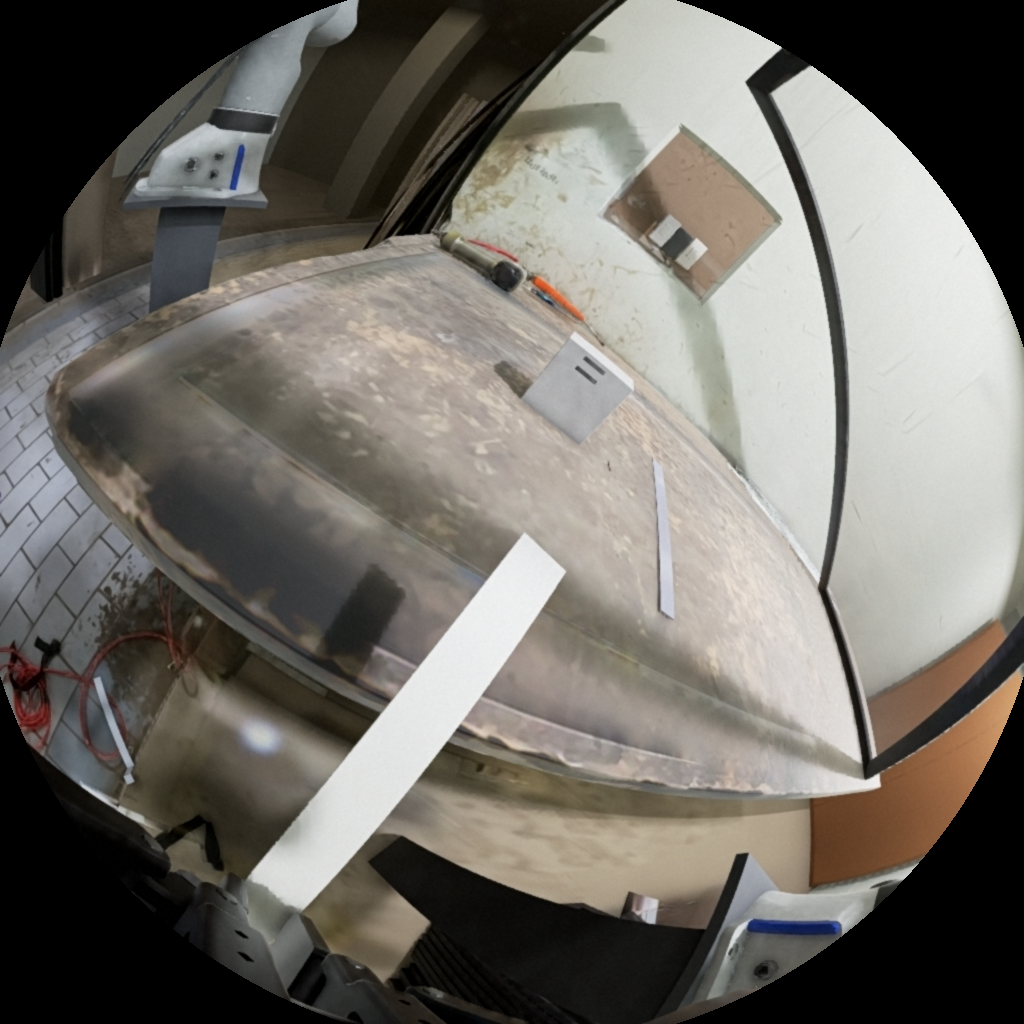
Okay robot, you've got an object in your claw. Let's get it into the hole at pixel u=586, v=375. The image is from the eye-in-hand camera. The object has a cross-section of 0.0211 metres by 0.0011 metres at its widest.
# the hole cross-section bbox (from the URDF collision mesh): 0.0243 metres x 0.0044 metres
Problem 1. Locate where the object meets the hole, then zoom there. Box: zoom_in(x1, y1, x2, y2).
zoom_in(250, 180, 780, 710)
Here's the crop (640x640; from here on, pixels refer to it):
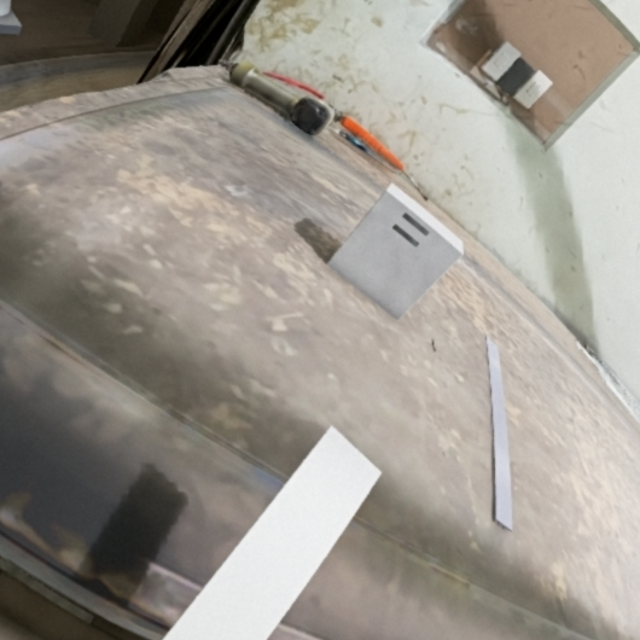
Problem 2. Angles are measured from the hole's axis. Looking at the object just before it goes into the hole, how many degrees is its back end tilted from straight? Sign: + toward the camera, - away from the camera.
-15°
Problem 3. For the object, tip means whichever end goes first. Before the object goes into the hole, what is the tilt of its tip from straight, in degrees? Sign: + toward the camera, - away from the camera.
+15°
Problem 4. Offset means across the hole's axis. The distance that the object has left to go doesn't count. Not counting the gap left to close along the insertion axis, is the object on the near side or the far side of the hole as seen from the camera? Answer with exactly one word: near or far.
near
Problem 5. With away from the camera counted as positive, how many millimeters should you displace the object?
11.5 mm
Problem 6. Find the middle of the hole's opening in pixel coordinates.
(405, 235)
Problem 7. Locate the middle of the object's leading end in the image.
(356, 449)
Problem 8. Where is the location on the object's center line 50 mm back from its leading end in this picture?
(255, 589)
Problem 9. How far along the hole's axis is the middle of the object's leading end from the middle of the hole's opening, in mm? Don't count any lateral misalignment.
Can't tell exactly at this size: roughly 246 to 282 mm. A closer look would settle it.
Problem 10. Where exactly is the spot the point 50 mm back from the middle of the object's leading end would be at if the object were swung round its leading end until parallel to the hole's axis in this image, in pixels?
(307, 599)
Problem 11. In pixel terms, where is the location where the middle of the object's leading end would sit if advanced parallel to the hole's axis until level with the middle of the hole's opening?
(420, 225)
